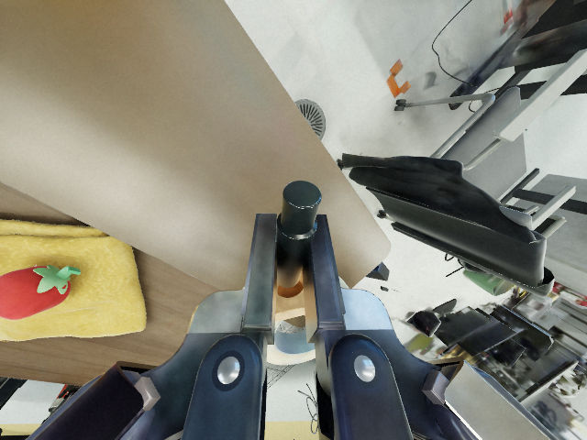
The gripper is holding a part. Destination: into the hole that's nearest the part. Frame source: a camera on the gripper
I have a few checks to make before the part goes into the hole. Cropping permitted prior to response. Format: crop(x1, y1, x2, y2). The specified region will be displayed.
crop(240, 220, 350, 330)
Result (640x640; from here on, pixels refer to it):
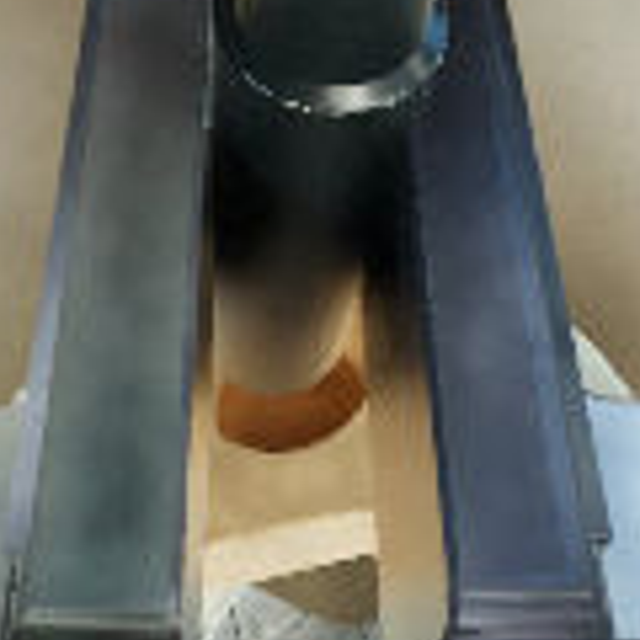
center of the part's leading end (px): [273, 324]
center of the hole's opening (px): [278, 344]
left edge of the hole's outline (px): [177, 345]
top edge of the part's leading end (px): [274, 256]
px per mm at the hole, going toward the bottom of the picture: 11.5
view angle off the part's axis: 20 degrees
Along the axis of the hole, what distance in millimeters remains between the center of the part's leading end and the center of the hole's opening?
Unclear when looking along the axis: about 0 to 11 mm. A side view would help.
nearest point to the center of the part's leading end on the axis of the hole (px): [274, 324]
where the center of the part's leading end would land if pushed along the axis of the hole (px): [277, 343]
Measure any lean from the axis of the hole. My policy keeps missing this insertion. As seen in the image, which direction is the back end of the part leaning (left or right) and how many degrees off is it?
Right, 7 degrees
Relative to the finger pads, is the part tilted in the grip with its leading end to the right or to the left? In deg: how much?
left, 2 degrees
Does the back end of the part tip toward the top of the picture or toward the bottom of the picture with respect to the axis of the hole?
up
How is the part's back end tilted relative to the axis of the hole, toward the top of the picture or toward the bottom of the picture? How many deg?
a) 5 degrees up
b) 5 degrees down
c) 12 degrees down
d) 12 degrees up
a
